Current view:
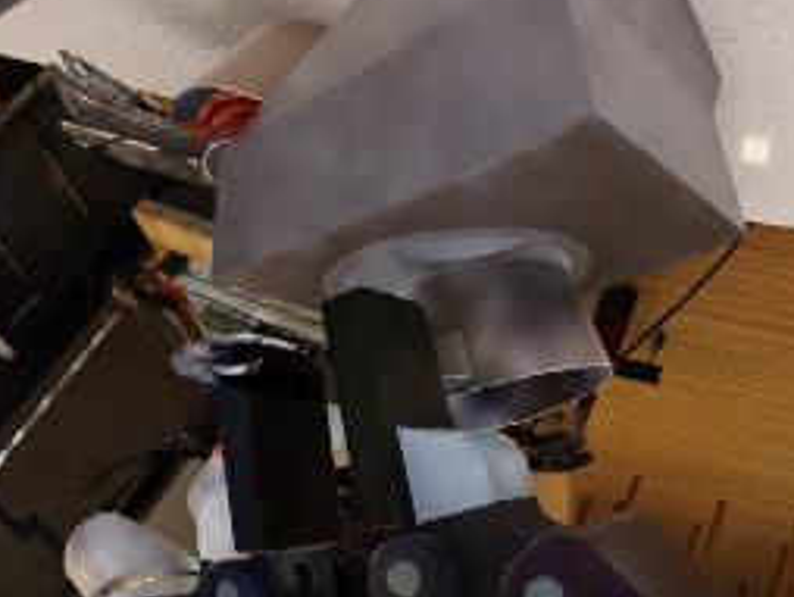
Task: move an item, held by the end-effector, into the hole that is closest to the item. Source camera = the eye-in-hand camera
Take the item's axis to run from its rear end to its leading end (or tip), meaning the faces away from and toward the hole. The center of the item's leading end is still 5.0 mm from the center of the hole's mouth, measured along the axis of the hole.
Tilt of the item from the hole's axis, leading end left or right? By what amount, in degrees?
left, 9°
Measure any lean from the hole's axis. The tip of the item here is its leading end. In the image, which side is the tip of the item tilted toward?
Left
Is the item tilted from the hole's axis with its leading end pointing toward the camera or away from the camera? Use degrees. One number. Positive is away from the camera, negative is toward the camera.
1
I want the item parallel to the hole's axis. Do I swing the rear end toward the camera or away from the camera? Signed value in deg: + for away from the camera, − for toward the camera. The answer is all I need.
1
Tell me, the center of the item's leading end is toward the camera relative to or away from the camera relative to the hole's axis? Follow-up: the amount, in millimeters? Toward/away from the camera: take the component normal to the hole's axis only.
Can't tell exactly from this view: somewhere between 0.0 mm and 11.0 mm away. A closer look or another angle would help.
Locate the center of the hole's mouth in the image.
(456, 281)
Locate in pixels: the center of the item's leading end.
(468, 303)
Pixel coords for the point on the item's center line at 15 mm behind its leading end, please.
(483, 360)
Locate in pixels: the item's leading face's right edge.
(569, 276)
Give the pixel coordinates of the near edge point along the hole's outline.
(452, 237)
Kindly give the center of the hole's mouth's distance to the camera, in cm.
18.4 cm
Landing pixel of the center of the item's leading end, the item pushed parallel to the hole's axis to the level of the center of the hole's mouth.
(467, 284)
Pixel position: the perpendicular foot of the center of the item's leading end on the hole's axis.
(458, 300)
